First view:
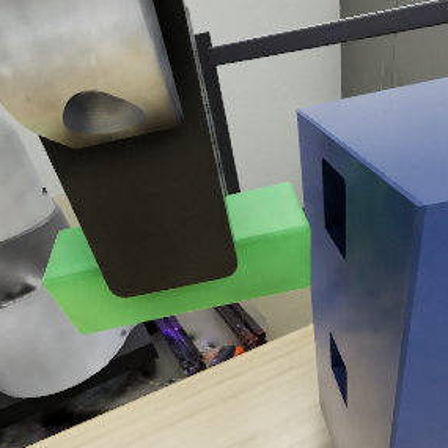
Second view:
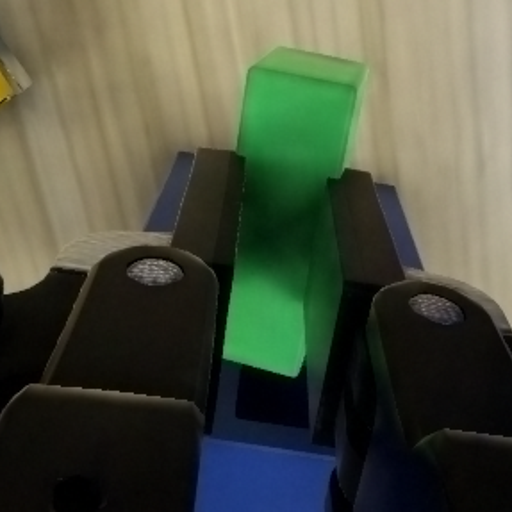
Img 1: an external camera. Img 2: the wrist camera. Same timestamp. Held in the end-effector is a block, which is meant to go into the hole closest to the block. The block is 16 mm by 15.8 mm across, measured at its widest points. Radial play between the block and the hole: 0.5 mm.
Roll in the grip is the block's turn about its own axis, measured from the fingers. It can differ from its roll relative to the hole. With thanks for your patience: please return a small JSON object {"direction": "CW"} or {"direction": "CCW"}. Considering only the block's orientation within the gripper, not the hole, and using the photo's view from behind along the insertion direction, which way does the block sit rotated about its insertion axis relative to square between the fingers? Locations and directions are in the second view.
{"direction": "CW"}
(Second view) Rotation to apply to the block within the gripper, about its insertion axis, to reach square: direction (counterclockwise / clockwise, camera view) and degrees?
counterclockwise, 14.1°
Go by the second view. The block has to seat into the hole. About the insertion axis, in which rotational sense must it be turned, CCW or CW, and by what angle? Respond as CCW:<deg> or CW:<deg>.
CCW:12.6
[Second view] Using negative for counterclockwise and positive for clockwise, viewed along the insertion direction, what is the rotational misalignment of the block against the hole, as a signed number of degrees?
+12.6°
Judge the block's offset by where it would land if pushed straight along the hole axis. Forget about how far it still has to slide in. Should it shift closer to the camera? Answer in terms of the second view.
Yes
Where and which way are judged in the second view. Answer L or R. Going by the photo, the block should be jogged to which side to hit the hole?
R
